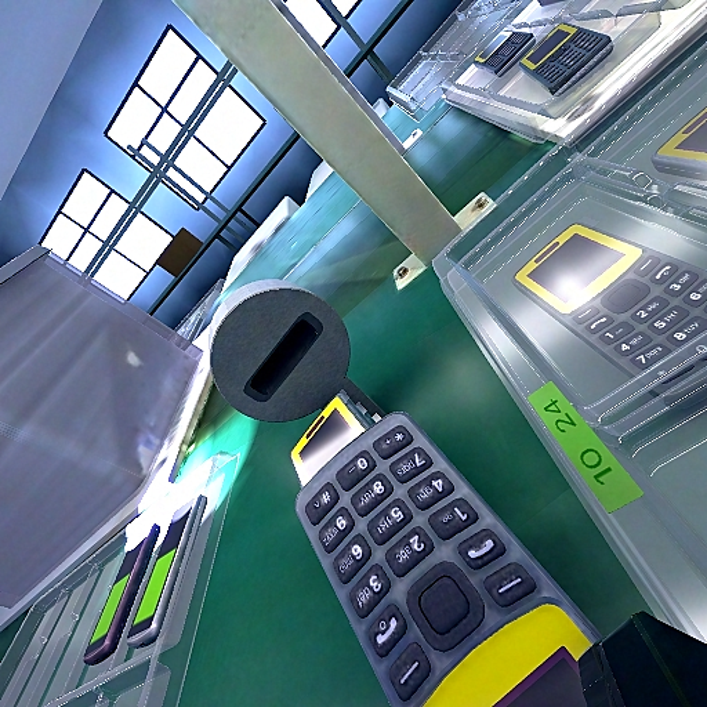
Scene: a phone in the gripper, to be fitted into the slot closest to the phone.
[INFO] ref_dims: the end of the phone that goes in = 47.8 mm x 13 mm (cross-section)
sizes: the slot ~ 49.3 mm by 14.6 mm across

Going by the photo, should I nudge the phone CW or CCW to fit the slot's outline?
Nudge it 9.0° CCW.
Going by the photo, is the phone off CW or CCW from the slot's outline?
It's off 9.0° CW.
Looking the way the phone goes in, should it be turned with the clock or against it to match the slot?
Against it
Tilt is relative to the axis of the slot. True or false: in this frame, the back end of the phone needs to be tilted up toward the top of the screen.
True
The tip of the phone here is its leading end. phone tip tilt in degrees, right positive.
-11.3
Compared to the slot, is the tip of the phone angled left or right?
Left.
